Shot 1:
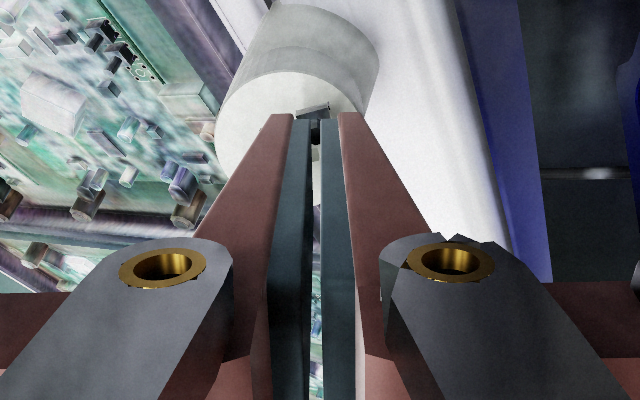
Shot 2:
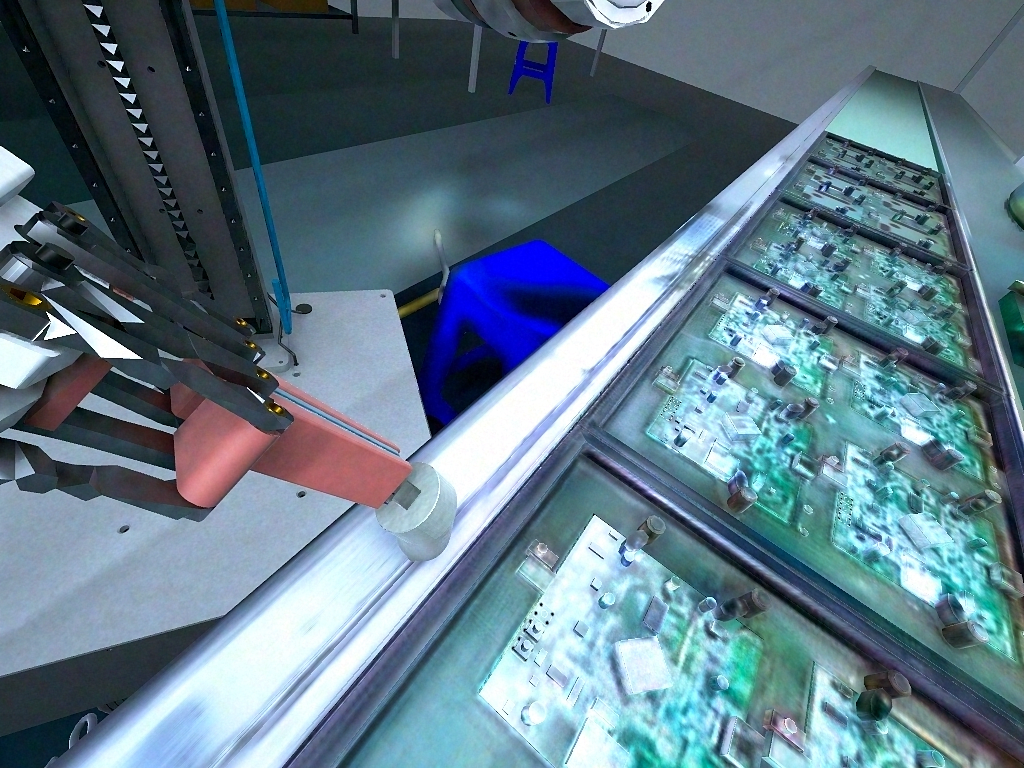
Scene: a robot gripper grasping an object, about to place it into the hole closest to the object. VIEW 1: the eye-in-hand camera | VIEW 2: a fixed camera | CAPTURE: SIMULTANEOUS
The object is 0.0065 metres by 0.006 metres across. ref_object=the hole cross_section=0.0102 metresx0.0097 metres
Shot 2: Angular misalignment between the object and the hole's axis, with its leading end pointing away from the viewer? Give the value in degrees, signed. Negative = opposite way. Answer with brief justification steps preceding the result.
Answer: Leading end at (387, 495)
10 mm back along its center line: (370, 487)
If it were straight, that would be at (372, 485)
The difference has a component of 0.9 px away from the viewer
At about 1.77 px/mm, that's 0.9 / 1.77 = 0.5 mm
Its rear end leans asin(0.5 / 10) = 3° that way, so its leading end points toward the viewer
=> -3
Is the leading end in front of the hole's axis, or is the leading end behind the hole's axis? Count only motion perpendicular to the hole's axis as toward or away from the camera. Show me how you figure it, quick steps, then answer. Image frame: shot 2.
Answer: Shot 2: leading end at (387, 495), hole at (406, 495)
Shot 1: leading end at (316, 118), hole at (290, 144)
Let g be the gap along the axis, d the offset away from shot 2's camera, and s the offset downward in shot 2
s ≈ 4.4 mm
In shot 2 it looks 6.4 mm out along the axis: 0.67 g + 0.75 d - 0.01 s = 6.4
In shot 1 it looks 4.2 mm across the axis (right is positive): 0.89 d - 0.45 s = 4.2
Solving: g = 1.8 mm, d = 6.9 mm
=> Behind
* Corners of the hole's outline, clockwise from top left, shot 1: (258, 128), (308, 116), (320, 160), (272, 170)
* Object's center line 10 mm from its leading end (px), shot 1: (315, 135)
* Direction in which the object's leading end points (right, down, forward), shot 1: [0.00, -0.41, 0.91]
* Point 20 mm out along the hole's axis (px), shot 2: (377, 474)
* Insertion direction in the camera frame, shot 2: [0.36, 0.58, 0.73]
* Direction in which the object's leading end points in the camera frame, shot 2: [0.45, 0.52, 0.73]
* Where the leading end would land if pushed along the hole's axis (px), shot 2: (389, 497)
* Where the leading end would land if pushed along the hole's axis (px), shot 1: (316, 115)
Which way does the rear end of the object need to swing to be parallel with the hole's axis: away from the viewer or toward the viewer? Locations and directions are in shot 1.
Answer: Away
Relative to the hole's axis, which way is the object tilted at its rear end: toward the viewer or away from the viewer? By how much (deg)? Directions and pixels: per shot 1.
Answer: 6° toward
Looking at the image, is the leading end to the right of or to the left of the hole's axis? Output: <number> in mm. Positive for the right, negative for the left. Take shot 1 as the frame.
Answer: 4.5
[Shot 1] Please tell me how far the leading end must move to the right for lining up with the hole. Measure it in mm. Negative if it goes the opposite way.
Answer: -4.5
